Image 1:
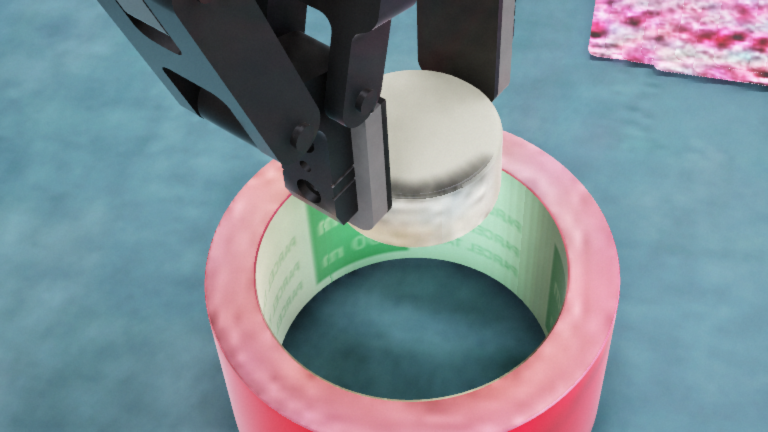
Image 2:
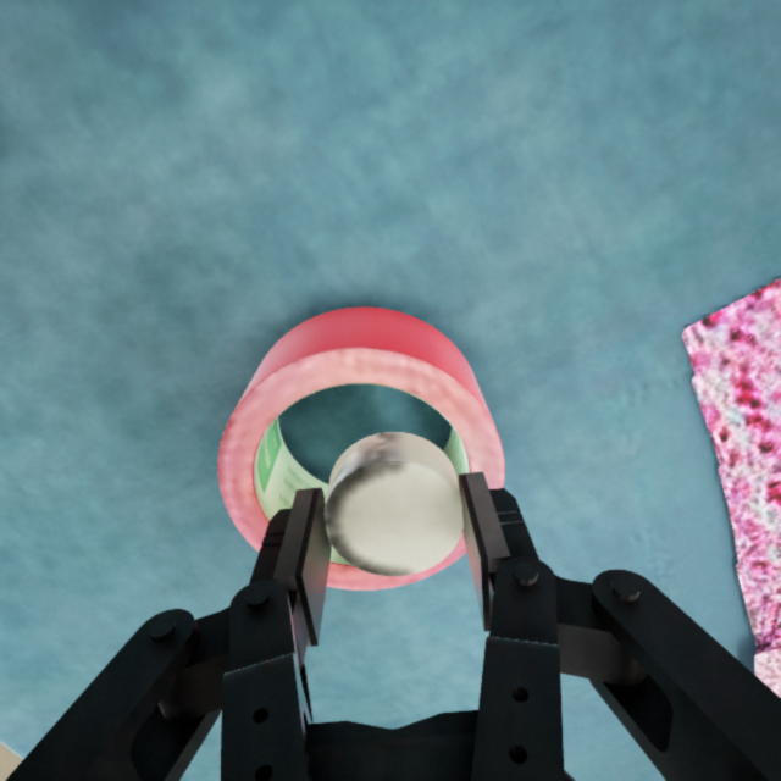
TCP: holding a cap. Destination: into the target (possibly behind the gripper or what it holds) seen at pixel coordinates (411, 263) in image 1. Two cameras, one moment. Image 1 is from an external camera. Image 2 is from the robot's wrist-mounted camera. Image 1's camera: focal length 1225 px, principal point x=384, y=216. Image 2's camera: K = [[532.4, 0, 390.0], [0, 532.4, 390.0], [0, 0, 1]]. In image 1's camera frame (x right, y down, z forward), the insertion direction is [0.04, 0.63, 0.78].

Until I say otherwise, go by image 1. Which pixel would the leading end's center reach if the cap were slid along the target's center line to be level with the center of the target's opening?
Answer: x=416, y=220

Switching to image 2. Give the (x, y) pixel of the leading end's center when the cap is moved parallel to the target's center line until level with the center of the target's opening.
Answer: x=392, y=463

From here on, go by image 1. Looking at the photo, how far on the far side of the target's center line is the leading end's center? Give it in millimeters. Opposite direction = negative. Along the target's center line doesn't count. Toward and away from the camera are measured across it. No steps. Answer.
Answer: 13.2

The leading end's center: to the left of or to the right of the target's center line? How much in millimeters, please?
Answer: 1.6 mm right

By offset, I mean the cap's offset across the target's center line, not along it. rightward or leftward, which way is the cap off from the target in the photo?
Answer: rightward

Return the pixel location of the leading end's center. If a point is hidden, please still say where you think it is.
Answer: x=415, y=182

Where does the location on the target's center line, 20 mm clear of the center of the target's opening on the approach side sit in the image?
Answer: x=409, y=211

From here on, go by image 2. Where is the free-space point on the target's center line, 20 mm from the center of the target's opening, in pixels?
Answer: x=359, y=519

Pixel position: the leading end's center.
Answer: x=393, y=487

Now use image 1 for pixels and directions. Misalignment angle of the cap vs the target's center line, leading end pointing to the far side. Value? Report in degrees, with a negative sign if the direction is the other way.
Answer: -1

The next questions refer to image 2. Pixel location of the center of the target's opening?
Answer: x=362, y=483

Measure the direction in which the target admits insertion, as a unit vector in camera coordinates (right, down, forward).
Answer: [-0.01, -0.41, 0.91]

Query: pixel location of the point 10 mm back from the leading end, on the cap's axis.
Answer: x=393, y=506

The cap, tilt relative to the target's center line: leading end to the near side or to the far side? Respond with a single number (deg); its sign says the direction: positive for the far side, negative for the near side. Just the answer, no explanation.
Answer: 1
